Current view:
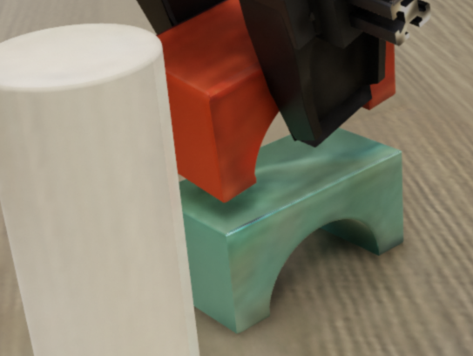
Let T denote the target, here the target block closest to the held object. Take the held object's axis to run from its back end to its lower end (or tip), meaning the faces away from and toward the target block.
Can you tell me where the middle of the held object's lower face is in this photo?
[271, 122]

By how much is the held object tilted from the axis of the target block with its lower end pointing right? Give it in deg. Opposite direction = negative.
+1

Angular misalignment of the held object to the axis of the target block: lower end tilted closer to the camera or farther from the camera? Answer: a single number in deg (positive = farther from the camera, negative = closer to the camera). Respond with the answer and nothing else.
+11

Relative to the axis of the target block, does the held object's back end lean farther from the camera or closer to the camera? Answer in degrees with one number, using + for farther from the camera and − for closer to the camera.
-11

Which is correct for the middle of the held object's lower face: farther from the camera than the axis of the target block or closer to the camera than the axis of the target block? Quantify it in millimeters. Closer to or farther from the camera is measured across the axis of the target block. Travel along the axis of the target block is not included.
farther, 3.2 mm

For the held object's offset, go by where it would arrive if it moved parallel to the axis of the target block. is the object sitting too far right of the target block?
no

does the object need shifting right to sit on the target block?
yes

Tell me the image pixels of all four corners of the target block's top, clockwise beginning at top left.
[149, 193], [322, 119], [404, 149], [226, 234]

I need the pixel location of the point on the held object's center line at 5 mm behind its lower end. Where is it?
[270, 105]

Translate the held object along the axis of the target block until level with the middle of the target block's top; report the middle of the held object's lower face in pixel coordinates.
[274, 165]

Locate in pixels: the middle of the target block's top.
[279, 170]

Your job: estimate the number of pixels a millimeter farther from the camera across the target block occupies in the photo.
1.7
